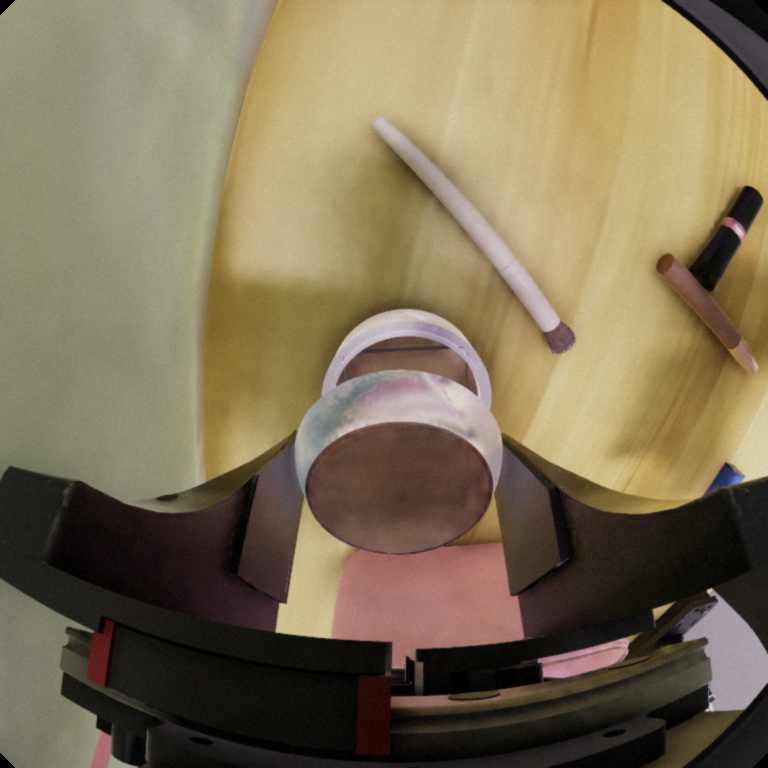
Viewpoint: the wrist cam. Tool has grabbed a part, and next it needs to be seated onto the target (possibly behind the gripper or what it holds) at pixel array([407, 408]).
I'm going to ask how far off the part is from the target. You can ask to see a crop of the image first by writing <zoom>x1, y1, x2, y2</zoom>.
<zoom>190, 240, 500, 550</zoom>
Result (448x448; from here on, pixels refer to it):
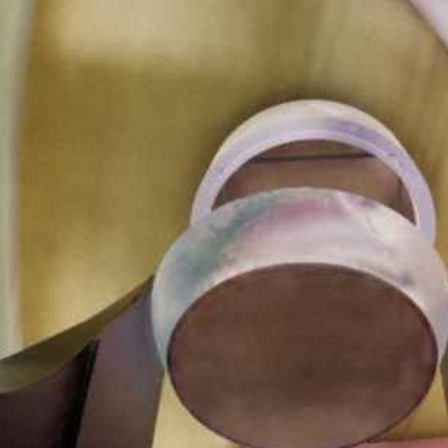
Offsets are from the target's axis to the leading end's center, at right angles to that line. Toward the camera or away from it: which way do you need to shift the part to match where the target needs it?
Toward
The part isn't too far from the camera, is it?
Yes, it is.
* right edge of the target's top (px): (427, 238)
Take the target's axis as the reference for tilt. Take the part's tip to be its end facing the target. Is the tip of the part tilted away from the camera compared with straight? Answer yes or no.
no
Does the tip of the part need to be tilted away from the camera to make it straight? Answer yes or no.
yes
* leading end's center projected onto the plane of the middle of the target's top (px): (300, 258)
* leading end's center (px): (301, 325)
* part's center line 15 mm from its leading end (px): (302, 368)
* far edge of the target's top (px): (316, 334)
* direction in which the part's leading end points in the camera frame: [0.02, -0.47, 0.88]
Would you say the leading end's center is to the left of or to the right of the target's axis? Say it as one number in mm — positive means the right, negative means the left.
-4.1
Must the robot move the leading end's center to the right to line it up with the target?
yes
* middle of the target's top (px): (314, 243)
